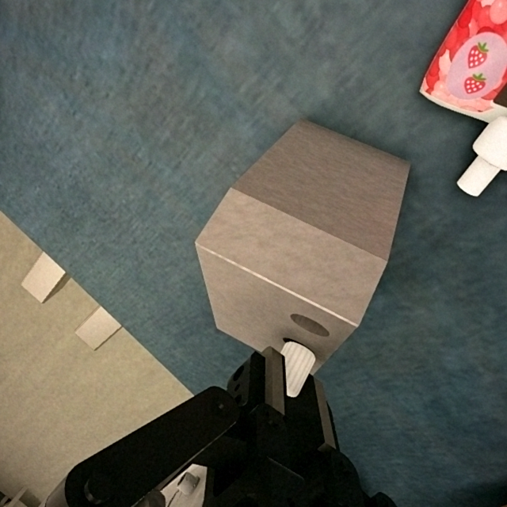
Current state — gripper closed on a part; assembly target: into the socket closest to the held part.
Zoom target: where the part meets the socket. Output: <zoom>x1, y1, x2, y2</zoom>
<zoom>250, 300, 350, 400</zoom>
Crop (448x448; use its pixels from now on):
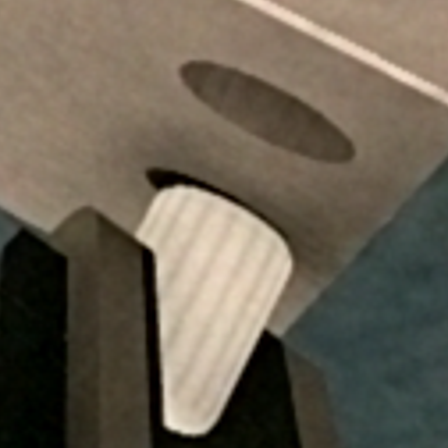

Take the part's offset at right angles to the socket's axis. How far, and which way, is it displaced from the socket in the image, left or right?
1.5 mm right

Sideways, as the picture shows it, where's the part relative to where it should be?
Too far right

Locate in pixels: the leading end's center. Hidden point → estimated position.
(229, 219)

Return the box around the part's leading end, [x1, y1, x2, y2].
[164, 179, 296, 259]

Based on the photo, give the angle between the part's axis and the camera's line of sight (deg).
74.7

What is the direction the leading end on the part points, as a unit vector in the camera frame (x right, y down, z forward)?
[0.49, -0.78, 0.39]

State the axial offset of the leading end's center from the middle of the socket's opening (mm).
0.4

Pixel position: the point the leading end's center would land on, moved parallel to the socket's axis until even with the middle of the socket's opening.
(231, 215)

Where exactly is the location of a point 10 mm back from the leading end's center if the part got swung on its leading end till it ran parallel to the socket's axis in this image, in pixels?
(181, 318)
